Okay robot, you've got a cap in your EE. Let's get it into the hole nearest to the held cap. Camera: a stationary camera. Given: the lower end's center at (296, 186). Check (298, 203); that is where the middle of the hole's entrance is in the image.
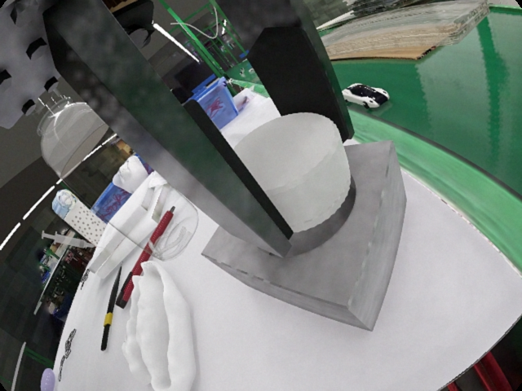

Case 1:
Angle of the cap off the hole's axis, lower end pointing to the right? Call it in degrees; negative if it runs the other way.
-6
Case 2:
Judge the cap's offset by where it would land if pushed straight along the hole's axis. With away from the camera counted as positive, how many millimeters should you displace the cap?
-1.8 mm
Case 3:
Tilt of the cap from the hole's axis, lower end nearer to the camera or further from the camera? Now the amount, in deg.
8° further
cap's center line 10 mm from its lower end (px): (286, 165)
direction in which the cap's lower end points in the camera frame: [0.44, 0.63, 0.64]
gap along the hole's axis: 5.4 mm
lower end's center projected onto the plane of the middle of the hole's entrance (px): (303, 196)
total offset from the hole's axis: 3.5 mm
